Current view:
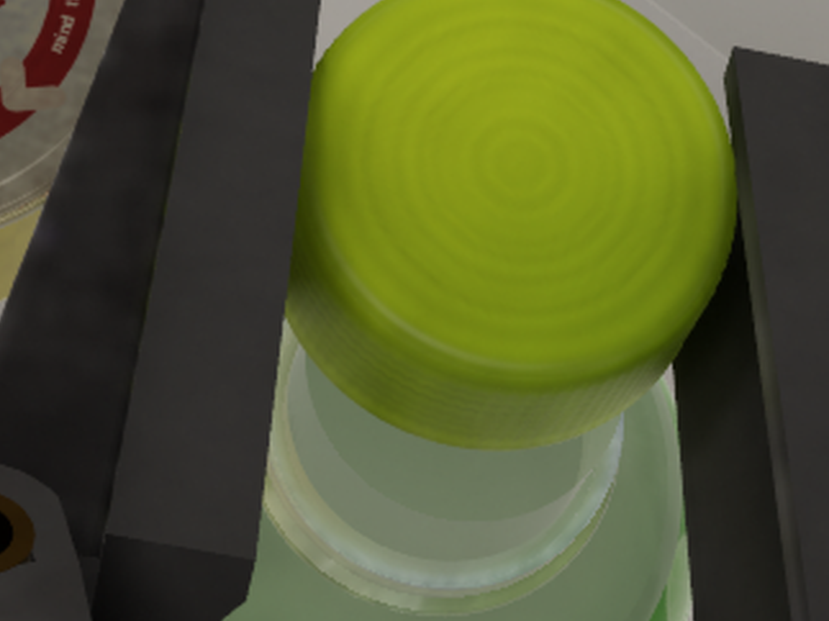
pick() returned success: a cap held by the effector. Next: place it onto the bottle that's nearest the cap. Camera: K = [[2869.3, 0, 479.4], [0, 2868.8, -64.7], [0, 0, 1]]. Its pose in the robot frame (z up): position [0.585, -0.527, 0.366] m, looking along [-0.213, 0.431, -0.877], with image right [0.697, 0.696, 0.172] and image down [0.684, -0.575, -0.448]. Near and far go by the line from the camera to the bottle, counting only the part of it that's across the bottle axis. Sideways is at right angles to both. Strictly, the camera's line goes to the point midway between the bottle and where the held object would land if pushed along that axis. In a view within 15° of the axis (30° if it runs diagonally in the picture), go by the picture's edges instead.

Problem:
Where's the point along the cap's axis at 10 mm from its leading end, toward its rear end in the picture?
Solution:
[512, 180]
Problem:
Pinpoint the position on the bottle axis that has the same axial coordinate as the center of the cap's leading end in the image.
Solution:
[543, 218]
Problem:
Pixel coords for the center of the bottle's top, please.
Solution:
[467, 361]
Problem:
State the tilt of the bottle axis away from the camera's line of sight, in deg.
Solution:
21°
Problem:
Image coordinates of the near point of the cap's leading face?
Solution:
[388, 425]
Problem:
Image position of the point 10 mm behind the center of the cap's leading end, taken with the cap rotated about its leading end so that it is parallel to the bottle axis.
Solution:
[512, 181]
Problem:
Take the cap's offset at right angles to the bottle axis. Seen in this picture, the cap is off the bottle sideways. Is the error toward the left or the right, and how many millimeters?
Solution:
Toward the left, 3.0 mm
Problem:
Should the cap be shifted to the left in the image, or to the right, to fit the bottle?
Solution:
It should be shifted to the right.
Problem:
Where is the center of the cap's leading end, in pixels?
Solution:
[485, 235]
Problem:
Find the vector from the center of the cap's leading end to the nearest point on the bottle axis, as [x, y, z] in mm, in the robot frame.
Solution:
[1.8, 4.0, 0.0]
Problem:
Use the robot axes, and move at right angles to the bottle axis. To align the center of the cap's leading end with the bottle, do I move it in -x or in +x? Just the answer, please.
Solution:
+x
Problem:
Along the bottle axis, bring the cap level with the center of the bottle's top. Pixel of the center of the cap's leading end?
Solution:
[416, 377]
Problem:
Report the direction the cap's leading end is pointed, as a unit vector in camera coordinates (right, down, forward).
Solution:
[-0.17, 0.45, 0.88]
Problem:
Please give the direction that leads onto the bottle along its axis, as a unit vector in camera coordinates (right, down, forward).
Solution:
[-0.17, 0.45, 0.88]
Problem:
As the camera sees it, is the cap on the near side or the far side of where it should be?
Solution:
the near side
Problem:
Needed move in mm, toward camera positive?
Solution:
-3.1 mm
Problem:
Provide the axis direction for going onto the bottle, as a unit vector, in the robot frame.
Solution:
[0.00, 0.00, -1.00]
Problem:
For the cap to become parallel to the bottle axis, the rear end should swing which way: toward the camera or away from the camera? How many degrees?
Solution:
0°
